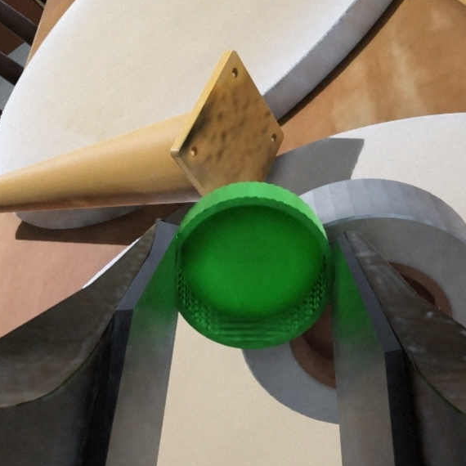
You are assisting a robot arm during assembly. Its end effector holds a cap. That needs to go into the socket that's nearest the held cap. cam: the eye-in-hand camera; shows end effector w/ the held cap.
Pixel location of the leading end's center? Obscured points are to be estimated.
(250, 252)

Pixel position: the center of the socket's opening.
(370, 330)

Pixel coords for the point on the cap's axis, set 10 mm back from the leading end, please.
(251, 272)

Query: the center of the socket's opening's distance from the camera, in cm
17.5 cm

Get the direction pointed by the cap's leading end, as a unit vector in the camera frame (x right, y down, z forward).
[0.00, -0.36, 0.93]

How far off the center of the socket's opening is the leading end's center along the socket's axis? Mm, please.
5.4 mm

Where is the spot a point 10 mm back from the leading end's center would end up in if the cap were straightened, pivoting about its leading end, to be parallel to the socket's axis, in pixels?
(251, 278)

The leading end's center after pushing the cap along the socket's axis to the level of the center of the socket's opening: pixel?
(250, 239)

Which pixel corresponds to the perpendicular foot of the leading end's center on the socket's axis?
(373, 345)

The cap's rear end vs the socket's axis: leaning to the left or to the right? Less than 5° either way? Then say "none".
none

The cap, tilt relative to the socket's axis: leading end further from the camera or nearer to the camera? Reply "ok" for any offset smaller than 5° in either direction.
further

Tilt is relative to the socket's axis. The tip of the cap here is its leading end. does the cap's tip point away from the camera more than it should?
yes

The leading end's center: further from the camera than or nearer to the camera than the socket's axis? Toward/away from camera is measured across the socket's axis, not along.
nearer
